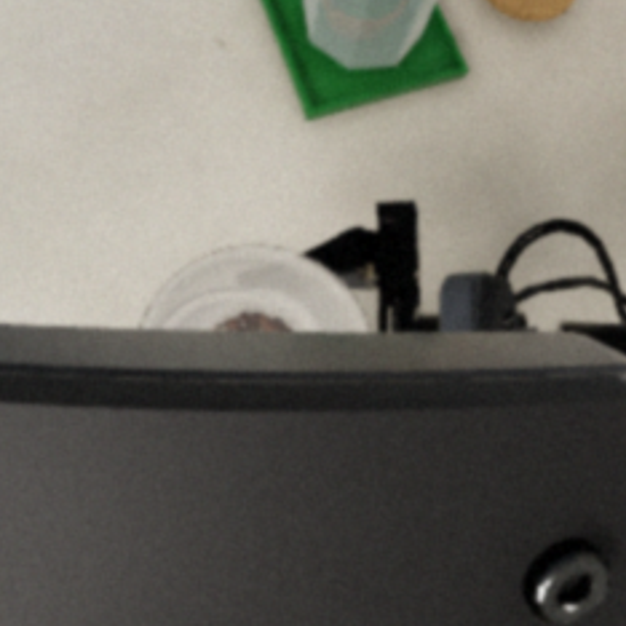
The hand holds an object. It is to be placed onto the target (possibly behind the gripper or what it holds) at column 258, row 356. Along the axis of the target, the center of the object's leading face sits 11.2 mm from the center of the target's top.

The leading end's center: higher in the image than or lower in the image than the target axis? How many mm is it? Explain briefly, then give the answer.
Leading end at [230, 370], target at [258, 356]
Gap along the axis ≈ 11.2 mm
Pushed straight on, it lands at [230, 372]
Its miss has a component of 15.5 px down in the image
Scale that way ≈ 3.36 px/mm
Offset = 15.5 / 3.36 = 4.6 mm
Final answer: lower, 4.6 mm
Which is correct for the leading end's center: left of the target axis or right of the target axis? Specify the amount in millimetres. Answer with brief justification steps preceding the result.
Leading end at [230, 370], target at [258, 356]
Gap along the axis ≈ 11.2 mm
Pushed straight on, it lands at [230, 372]
Its miss has a component of 27.7 px left
Scale that way ≈ 3.38 px/mm
Offset = 27.7 / 3.38 = 8.2 mm
Final answer: left, 8.2 mm
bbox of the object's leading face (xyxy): [146, 287, 313, 452]
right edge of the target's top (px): [327, 356]
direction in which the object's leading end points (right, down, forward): [-0.06, 0.06, 1.00]
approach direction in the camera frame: [0.00, 0.21, 0.98]
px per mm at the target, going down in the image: 3.4
